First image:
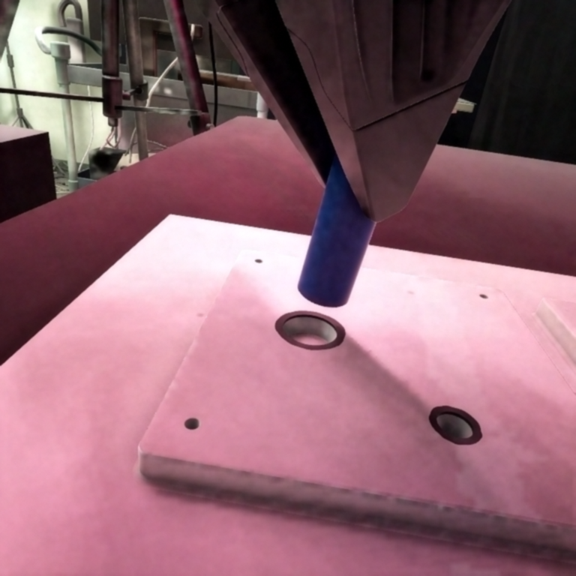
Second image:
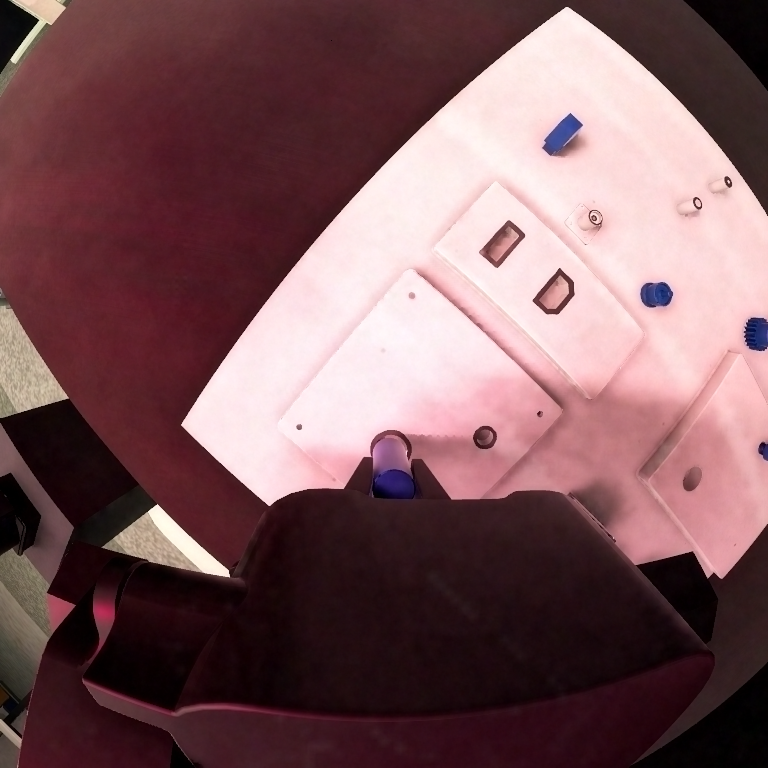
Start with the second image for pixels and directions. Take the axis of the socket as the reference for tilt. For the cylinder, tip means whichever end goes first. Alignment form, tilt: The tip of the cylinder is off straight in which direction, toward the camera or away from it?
The tip is off straight by 5° away from the camera.
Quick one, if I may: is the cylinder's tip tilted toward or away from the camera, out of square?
Away
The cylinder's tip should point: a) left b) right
b
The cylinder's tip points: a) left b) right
a
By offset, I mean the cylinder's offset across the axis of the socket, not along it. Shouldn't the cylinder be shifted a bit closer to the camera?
No
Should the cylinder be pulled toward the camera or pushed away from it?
pushed
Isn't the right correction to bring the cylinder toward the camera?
No
